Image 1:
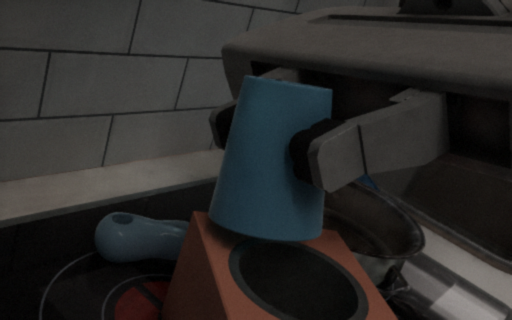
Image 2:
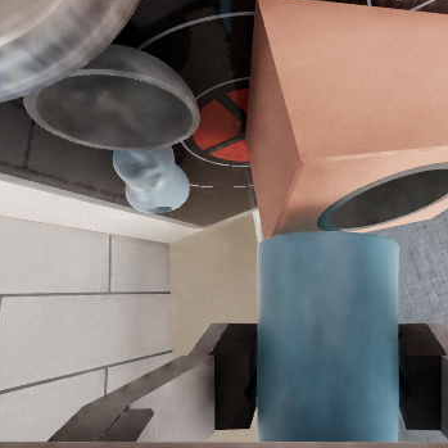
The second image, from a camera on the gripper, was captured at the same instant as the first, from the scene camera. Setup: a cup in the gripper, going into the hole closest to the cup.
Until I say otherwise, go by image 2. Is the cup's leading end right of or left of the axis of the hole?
left
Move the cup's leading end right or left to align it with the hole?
right
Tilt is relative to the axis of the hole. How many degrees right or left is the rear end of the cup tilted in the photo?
15° left.
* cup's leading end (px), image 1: (264, 222)
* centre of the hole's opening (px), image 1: (298, 279)
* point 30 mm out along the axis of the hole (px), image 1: (330, 206)
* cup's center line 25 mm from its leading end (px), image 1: (276, 156)
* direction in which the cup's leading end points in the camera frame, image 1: [-0.16, 0.97, 0.17]
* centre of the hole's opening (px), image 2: (394, 203)
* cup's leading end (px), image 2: (327, 247)
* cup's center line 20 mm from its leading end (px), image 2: (327, 320)
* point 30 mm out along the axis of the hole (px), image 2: (433, 301)
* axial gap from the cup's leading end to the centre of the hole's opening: 8 mm
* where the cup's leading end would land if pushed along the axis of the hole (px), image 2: (321, 224)
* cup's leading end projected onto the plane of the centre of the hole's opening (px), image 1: (258, 239)
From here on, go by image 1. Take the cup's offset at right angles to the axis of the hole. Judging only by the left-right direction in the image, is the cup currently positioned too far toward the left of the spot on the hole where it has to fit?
Yes
